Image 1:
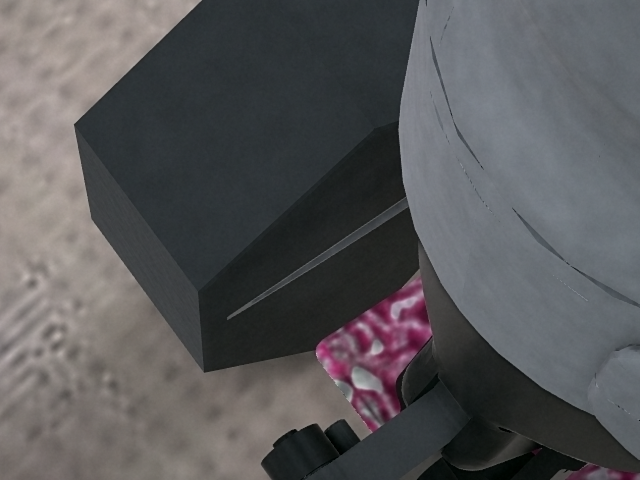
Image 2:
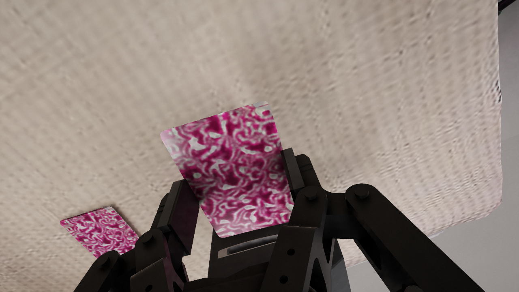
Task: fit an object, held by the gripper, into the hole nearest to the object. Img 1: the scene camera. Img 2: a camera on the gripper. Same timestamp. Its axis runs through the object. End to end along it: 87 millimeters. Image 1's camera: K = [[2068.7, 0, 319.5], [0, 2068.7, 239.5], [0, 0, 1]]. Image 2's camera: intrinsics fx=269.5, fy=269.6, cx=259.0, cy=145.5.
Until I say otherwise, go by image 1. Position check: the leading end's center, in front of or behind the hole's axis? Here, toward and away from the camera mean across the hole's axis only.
in front

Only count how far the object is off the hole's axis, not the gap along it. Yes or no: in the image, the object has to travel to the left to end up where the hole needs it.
Yes

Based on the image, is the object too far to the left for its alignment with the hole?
No

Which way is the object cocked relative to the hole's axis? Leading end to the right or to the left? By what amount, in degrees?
1 degree right

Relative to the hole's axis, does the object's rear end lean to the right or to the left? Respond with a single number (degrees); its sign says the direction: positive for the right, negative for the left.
-1
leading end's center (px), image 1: (414, 279)
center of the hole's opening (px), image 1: (364, 230)
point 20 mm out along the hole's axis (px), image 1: (416, 296)
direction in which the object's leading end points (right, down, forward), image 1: [-0.58, -0.76, 0.30]
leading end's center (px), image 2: (261, 228)
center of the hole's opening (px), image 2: (269, 239)
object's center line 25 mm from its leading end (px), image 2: (249, 202)
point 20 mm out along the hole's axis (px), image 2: (261, 221)
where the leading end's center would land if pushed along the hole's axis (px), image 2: (268, 244)
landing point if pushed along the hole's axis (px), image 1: (368, 221)

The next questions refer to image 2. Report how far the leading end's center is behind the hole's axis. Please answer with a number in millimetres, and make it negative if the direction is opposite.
-3.4

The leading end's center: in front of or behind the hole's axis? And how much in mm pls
3.4 mm in front
